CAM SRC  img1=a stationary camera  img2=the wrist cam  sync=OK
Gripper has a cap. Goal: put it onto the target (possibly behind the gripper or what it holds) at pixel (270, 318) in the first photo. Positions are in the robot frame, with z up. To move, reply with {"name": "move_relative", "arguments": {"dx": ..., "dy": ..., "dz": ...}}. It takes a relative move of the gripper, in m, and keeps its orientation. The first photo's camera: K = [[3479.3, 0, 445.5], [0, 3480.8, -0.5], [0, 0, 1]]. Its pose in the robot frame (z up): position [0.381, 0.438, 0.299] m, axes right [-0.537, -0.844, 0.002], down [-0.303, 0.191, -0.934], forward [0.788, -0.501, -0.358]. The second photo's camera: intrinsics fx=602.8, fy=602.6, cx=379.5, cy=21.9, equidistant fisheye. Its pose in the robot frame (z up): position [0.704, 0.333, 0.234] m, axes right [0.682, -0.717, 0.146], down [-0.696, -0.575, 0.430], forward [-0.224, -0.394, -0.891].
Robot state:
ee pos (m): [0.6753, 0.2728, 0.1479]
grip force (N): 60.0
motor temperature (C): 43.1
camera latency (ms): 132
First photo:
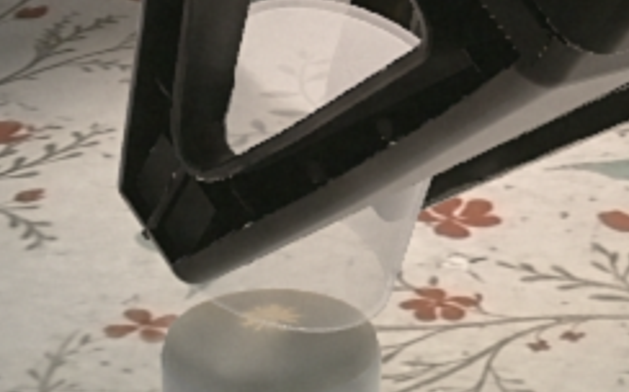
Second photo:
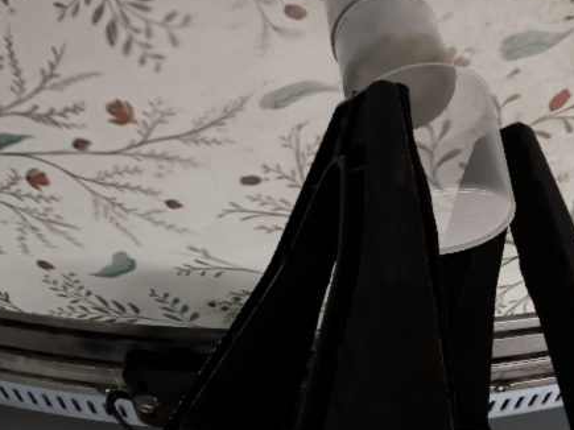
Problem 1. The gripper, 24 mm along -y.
{"name": "move_relative", "arguments": {"dx": 0.0000, "dy": -0.0240, "dz": 0.0000}}
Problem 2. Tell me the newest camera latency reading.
132 ms
